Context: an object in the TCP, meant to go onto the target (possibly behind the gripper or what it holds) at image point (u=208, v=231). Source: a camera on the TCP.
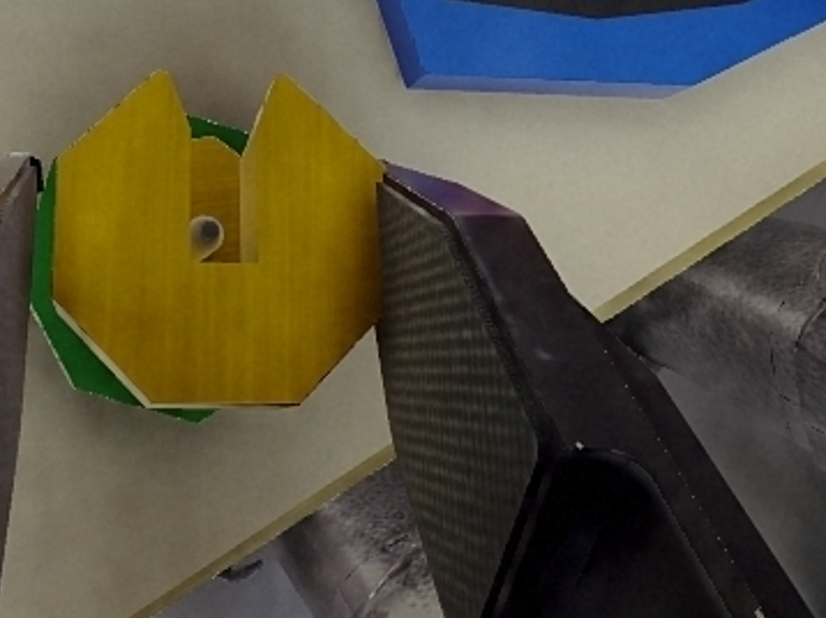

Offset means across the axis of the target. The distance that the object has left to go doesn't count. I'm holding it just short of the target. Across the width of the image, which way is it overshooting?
To the left.
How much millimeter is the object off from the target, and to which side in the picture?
3.6 mm to the left
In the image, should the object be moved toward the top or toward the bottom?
Top
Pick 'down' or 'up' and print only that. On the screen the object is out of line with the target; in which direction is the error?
down
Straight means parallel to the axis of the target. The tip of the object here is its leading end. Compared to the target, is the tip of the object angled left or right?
Right.
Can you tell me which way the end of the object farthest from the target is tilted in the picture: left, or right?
Left
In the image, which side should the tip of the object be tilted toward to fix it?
Left
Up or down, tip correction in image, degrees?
Up 4°
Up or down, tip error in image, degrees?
Down 4°
